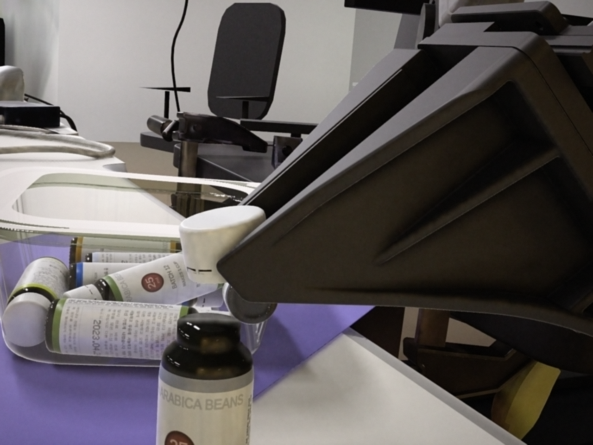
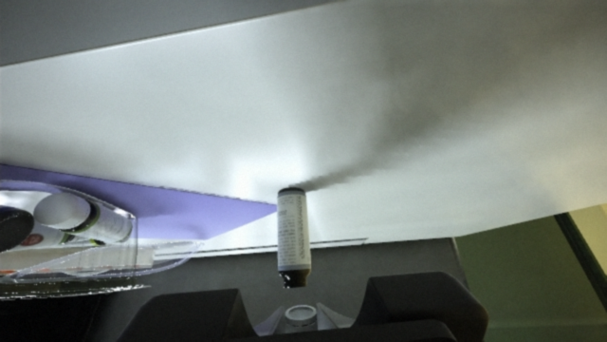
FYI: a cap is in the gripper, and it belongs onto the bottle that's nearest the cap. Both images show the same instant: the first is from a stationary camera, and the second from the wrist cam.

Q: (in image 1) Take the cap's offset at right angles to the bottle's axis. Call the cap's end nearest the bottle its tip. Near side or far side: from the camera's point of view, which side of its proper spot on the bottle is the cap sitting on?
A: Near side
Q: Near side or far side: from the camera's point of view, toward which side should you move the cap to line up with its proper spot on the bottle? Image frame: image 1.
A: Far side
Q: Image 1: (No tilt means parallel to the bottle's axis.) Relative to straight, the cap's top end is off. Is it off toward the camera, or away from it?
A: toward
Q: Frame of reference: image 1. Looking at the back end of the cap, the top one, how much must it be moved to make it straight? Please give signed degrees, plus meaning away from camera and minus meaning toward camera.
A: +3°
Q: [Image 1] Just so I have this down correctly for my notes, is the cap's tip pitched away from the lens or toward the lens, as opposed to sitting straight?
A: Away
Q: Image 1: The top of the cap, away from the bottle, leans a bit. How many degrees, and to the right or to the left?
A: 13° to the left
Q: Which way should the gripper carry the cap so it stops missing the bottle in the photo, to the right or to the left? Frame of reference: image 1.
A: It should carry it to the left.
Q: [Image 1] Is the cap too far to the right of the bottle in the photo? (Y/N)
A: Y
